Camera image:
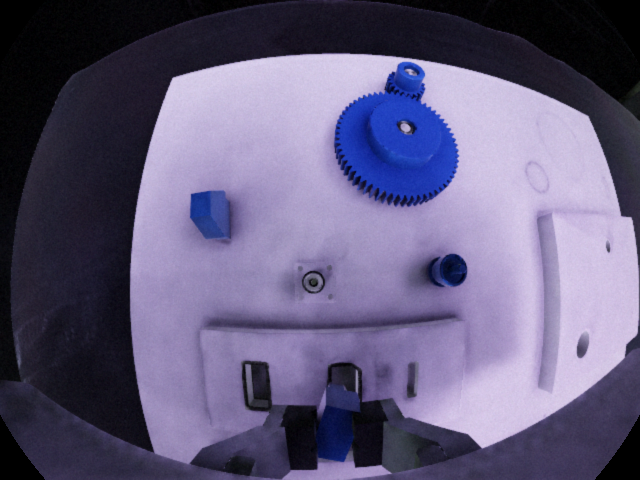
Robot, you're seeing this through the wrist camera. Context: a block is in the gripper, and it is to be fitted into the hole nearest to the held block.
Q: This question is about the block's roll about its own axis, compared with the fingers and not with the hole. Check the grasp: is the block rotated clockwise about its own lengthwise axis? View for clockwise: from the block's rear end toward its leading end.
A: Yes
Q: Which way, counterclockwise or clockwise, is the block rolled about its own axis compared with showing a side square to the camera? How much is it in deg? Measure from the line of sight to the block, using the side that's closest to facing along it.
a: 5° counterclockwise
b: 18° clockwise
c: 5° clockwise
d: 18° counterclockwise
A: b
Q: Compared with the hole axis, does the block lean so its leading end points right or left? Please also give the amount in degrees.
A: 0°
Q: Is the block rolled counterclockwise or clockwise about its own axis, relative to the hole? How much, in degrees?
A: 16° clockwise
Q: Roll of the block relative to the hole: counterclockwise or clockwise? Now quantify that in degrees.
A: 16° clockwise
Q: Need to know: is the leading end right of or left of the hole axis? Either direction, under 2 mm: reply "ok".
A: Left
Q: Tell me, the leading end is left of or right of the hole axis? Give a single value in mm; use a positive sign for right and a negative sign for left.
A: -5.4
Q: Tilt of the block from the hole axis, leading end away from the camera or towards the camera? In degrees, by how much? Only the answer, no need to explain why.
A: 0°
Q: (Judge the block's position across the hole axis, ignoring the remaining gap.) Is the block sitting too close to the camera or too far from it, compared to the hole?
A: Too far
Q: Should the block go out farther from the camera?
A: No
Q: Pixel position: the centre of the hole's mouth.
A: (345, 388)
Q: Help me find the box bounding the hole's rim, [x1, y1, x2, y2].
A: [331, 366, 358, 409]
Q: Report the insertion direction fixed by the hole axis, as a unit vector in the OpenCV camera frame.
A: [0.02, 0.18, 0.98]
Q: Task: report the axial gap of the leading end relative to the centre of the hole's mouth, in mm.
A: 2.7
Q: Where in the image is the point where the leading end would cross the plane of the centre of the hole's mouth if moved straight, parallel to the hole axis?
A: (333, 398)
